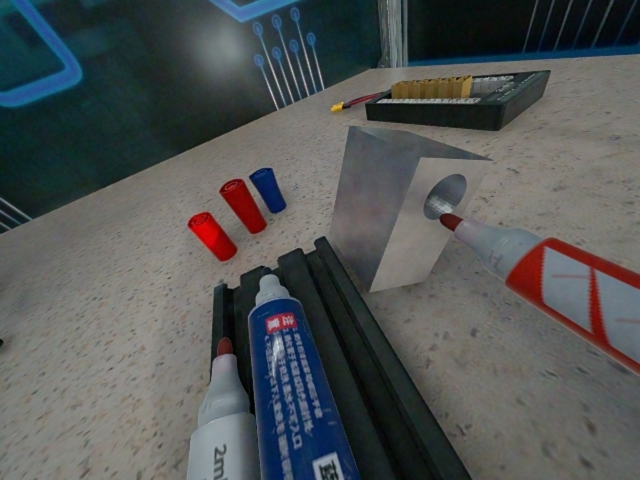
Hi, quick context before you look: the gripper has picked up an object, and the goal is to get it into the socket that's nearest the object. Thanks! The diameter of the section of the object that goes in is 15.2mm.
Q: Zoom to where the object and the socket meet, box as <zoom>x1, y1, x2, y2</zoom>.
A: <zoom>350, 130, 610, 390</zoom>
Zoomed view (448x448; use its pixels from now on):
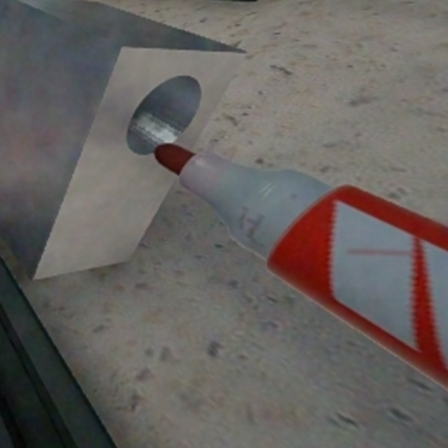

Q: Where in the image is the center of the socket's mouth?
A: [163, 117]

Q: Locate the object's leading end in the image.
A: [156, 148]

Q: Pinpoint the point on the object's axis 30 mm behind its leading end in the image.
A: [339, 247]

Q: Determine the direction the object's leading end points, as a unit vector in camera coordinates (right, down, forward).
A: [-0.39, -0.52, 0.76]

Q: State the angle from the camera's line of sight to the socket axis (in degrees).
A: 55.1°

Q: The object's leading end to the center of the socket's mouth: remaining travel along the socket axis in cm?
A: 0.15 cm

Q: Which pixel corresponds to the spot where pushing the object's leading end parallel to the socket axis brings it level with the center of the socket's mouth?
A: [150, 144]

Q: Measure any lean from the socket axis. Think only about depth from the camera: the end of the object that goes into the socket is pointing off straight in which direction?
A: Toward the camera

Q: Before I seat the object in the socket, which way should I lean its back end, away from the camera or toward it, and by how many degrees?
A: Toward the camera, by 1.8 degrees.

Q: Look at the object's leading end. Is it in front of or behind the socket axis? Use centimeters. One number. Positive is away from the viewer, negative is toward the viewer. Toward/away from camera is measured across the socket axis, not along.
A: 0.23

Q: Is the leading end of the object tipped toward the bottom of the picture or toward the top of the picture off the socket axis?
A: Down

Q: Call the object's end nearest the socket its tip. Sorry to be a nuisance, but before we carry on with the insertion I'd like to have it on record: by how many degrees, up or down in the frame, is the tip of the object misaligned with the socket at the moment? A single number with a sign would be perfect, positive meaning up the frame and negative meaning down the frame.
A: -4.5°

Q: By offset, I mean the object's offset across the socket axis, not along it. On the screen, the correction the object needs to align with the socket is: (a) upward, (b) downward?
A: (a) upward

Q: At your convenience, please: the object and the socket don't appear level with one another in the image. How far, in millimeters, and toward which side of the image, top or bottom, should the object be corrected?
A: Toward the top, 5.3 mm
